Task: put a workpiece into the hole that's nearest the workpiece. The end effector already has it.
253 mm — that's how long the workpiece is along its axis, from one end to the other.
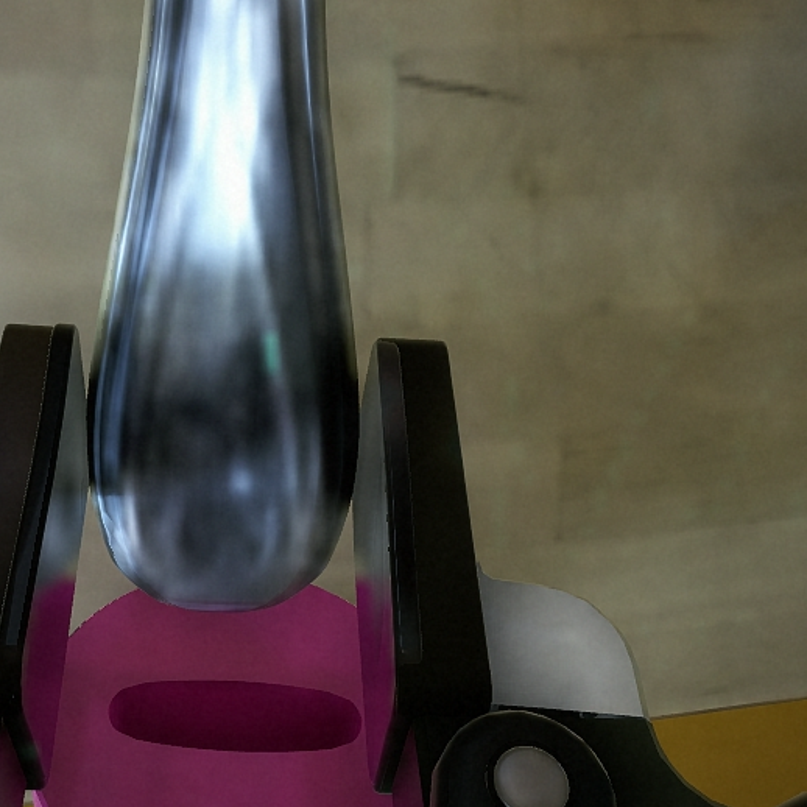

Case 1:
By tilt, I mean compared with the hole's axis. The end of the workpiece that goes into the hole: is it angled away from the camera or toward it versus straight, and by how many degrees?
Toward the camera, 9°
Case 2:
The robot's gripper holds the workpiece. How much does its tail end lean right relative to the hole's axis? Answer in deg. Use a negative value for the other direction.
-1
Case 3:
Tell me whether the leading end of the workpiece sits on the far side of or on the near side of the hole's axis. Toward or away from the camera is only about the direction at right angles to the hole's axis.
Near side
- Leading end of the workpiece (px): x=216, y=607
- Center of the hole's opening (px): x=235, y=715
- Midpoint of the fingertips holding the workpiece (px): x=223, y=395
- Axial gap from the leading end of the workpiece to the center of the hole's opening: 22.3 mm
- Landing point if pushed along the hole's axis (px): x=210, y=727
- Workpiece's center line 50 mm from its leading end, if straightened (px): x=237, y=205
